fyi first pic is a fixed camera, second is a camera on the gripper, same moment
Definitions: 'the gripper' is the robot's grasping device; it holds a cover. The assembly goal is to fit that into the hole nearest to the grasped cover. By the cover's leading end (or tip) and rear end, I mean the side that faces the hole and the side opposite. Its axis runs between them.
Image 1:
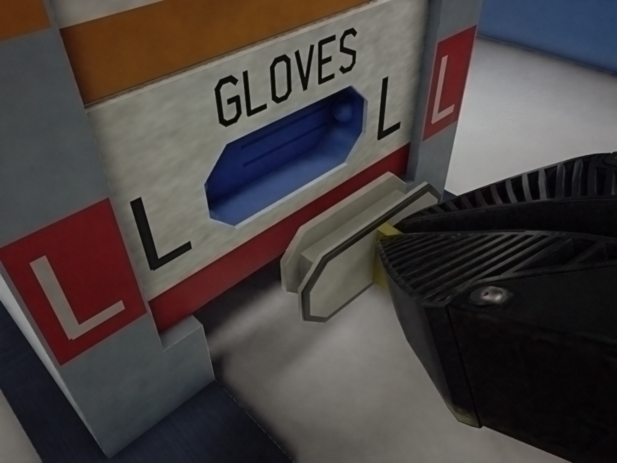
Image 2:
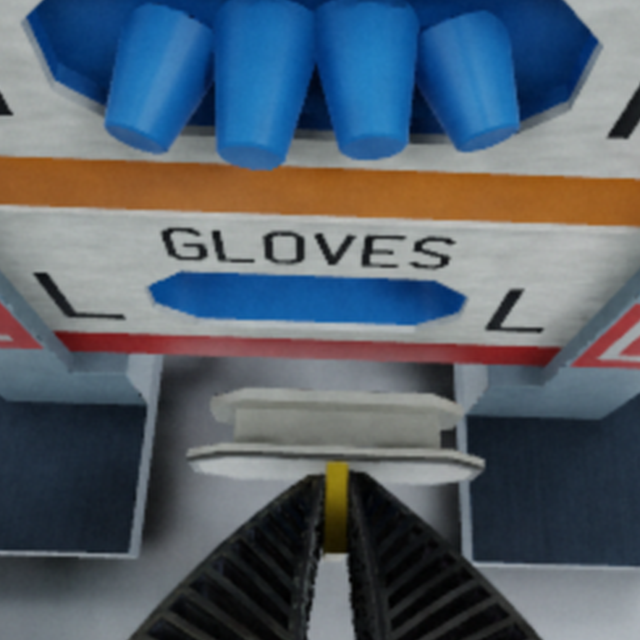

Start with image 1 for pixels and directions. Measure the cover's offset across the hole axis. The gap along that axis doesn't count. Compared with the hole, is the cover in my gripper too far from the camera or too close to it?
It's too far from the camera.
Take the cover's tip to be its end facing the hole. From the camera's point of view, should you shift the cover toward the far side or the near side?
The near side
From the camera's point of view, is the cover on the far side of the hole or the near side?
The far side
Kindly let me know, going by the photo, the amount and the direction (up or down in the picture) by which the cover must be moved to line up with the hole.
Up, 11 mm
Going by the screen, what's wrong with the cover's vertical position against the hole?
It's low
